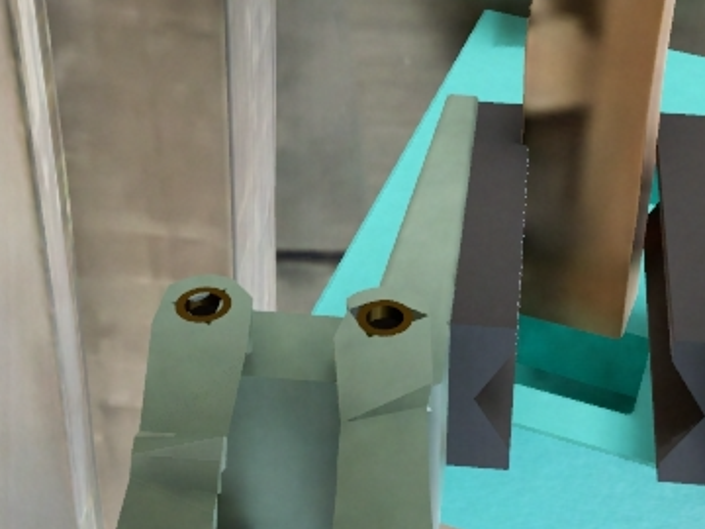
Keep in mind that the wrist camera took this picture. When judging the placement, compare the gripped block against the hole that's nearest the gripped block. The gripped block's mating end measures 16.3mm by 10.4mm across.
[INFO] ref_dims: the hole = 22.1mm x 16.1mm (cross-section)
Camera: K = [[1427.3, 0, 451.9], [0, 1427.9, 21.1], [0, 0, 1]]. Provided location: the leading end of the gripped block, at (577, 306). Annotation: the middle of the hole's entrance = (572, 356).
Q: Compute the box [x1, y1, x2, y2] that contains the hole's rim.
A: [487, 301, 654, 416]
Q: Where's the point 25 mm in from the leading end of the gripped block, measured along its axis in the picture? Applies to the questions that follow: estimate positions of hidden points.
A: (589, 179)
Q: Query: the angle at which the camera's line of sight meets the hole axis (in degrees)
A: 42
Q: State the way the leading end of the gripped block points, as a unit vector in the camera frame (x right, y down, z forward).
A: [-0.01, 0.82, 0.57]
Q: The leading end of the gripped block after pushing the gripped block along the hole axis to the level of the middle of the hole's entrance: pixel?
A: (573, 342)
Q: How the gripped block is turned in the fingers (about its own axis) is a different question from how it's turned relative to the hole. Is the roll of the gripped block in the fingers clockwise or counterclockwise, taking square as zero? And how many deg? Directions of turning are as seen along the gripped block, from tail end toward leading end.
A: 16° clockwise
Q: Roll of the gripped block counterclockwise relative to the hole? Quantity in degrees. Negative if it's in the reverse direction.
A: -2
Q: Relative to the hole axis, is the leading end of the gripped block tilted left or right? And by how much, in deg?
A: 1° right
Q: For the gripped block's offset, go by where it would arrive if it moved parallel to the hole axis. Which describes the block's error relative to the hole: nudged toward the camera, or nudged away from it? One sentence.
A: It's nudged away from the camera.
